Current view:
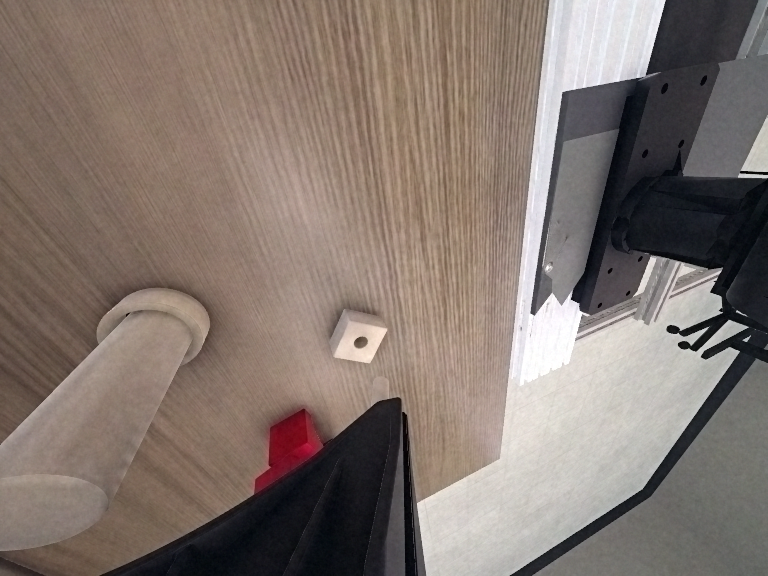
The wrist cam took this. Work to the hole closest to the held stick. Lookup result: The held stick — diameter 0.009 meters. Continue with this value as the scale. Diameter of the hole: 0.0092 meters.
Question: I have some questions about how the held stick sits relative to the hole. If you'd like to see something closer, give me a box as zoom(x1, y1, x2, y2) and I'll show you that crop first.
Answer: zoom(330, 310, 440, 420)
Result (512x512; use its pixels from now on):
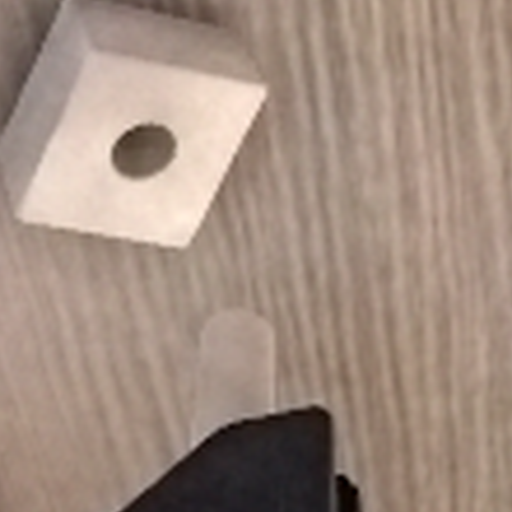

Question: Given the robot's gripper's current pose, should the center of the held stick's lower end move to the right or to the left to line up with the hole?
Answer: left

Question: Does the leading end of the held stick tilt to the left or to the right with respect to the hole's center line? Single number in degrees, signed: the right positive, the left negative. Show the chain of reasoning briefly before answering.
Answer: Leading end at (237, 336)
10 mm back along its center line: (234, 397)
If it were straight, that would be at (264, 399)
The difference has a component of 27.1 px to the left
At about 8.76 px/mm, that's 27.1 / 8.76 = 3.1 mm
Its rear end leans asin(3.1 / 10) = 18° that way, so its leading end points to the right
=> 18

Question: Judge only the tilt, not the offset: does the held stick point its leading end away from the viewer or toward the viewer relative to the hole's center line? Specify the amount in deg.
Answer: away, 11°

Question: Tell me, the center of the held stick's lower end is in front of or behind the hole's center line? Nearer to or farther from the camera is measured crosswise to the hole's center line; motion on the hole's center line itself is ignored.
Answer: behind

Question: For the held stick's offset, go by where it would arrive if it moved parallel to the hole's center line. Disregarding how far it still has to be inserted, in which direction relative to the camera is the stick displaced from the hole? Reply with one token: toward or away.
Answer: away
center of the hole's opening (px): (144, 153)
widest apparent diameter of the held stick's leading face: 73 px
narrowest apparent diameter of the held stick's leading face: 58 px
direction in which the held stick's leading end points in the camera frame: [0.02, -0.36, 0.93]
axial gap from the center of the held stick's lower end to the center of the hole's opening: 32.4 mm
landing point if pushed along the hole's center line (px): (166, 173)
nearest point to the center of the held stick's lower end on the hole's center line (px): (212, 315)
